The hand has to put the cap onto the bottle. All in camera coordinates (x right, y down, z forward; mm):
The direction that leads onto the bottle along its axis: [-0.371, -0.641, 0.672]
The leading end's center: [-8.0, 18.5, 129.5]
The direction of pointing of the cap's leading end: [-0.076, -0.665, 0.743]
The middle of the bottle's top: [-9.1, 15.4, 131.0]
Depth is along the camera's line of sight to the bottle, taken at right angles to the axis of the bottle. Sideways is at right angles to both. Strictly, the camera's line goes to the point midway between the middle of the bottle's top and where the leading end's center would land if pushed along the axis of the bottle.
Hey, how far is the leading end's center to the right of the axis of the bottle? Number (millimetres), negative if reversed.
0
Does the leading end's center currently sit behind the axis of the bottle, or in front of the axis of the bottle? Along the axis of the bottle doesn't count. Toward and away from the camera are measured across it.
Behind
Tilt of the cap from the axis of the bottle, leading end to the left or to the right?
Right
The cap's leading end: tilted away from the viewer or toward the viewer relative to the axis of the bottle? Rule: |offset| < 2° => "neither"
Away
